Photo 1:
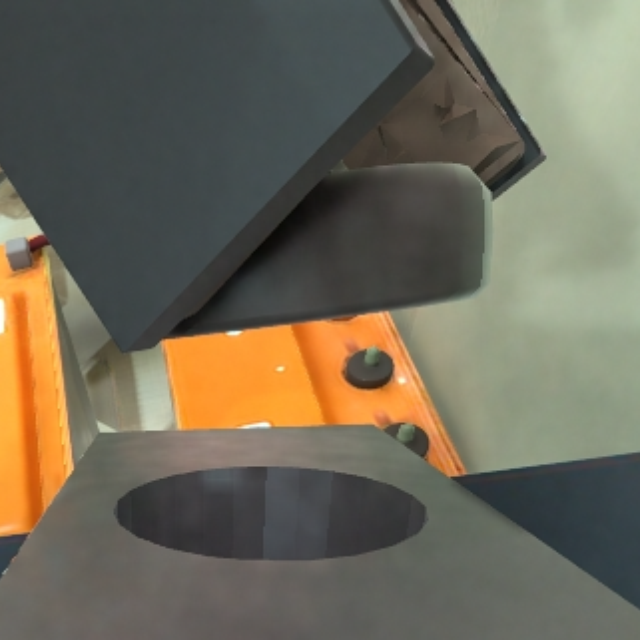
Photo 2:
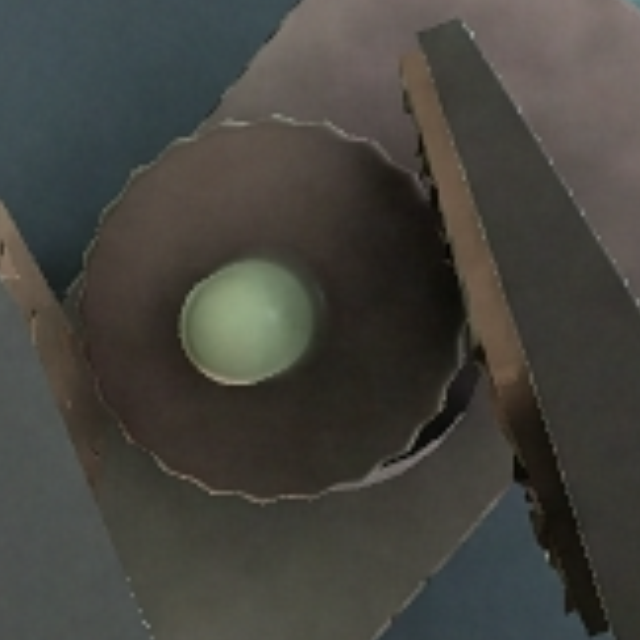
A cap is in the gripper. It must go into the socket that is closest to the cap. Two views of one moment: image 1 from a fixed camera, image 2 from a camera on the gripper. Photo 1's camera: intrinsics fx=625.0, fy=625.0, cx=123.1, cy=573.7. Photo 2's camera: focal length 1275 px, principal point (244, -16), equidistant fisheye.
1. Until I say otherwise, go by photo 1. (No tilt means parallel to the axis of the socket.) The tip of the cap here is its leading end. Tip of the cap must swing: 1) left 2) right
1

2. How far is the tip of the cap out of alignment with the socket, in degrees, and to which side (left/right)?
5 degrees, right

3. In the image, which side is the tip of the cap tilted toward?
Right

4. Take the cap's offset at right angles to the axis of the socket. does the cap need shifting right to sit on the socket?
no

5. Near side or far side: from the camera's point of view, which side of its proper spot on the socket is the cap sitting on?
Near side

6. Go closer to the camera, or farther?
Farther.
